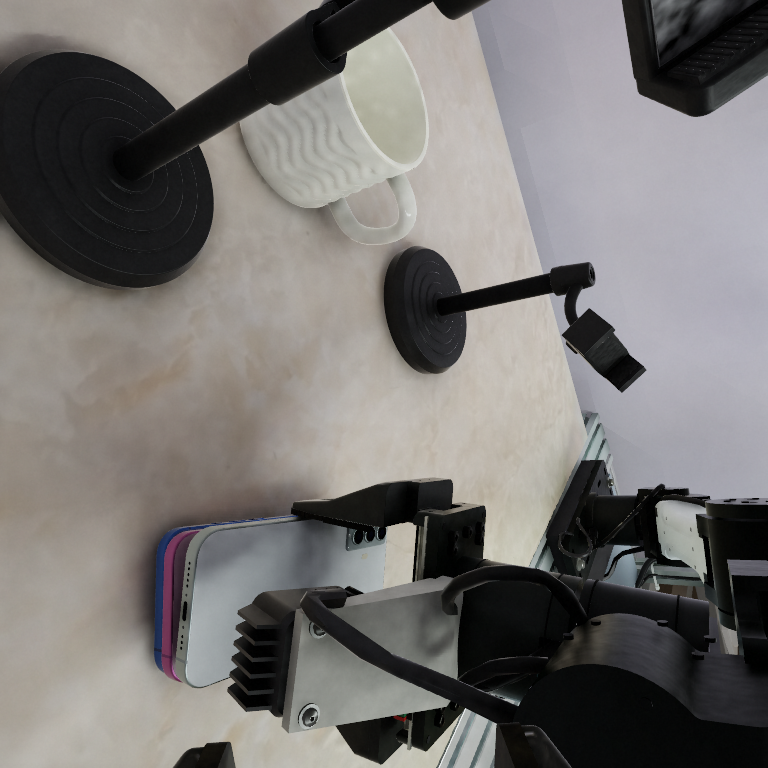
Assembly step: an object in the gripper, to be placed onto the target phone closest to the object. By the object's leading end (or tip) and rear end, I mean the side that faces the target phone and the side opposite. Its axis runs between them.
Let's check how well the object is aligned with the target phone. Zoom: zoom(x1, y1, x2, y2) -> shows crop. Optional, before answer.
zoom(30, 338, 460, 768)
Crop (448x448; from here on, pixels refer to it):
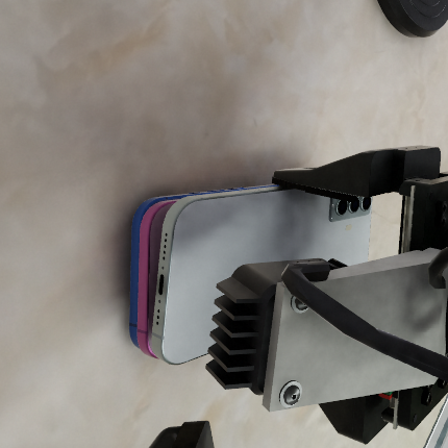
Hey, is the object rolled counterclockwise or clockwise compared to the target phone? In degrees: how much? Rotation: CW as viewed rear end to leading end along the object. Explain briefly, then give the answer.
Across its leading end, its midline runs from [270, 322] to [282, 184]
Matched to the target phone, that would run from [270, 322] to [282, 184]
So it's rolled about 0°
=> 0°
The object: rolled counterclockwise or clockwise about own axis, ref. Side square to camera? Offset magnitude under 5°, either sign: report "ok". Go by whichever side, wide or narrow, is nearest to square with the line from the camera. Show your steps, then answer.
Across its leading end, its midline runs from [270, 322] to [282, 184]
Square to the camera, that would run from [253, 324] to [298, 187]
So it's rolled about 20° counterclockwise
=> counterclockwise
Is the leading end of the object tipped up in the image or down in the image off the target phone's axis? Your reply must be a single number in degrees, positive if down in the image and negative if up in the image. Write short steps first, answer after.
Leading end at [276, 253]
10 mm back along its center line: [290, 257]
If it were straight, that would be at [290, 254]
The difference has a component of 2.6 px down in the image
At about 2.05 px/mm, that's 2.6 / 2.05 = 1.3 mm
Its rear end leans asin(1.3 / 10) = 7° that way, so its leading end points up in the image
=> -7
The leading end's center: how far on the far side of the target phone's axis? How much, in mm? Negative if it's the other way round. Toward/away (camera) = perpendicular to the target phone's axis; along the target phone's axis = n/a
-9.2
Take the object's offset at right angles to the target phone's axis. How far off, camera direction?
9.2 mm too close to the camera.
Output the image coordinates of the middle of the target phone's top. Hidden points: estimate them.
[265, 257]
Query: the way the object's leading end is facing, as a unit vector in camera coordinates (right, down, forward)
[-0.81, -0.02, 0.59]
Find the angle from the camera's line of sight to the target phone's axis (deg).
45°
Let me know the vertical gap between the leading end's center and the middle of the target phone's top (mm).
17.4 mm
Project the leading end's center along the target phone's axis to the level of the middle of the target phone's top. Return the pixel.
[254, 250]
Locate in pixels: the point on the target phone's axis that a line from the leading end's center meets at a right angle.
[288, 259]
